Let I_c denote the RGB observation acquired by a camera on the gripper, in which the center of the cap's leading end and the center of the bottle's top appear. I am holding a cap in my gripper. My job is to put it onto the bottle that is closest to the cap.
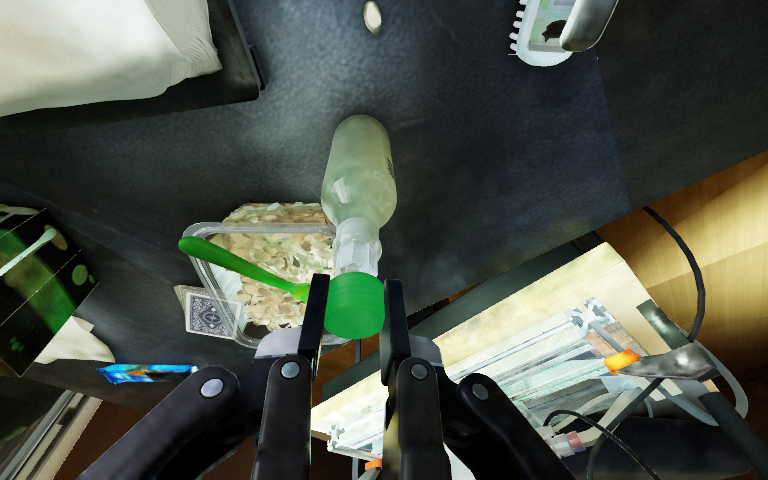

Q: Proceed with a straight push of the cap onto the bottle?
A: Not yet. Move the cap 2 mm further from the camera. Then push it straight on.

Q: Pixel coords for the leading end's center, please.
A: [355, 288]

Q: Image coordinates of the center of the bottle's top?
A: [355, 276]

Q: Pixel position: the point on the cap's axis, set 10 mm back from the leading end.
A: [354, 307]

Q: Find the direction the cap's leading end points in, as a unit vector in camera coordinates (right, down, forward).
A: [-0.05, -0.67, 0.74]

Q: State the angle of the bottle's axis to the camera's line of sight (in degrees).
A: 47

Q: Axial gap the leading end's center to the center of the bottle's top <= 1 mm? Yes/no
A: No

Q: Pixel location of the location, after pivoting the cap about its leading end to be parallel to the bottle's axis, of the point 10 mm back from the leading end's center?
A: [354, 307]

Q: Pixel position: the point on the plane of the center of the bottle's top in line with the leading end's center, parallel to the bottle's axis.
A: [355, 273]
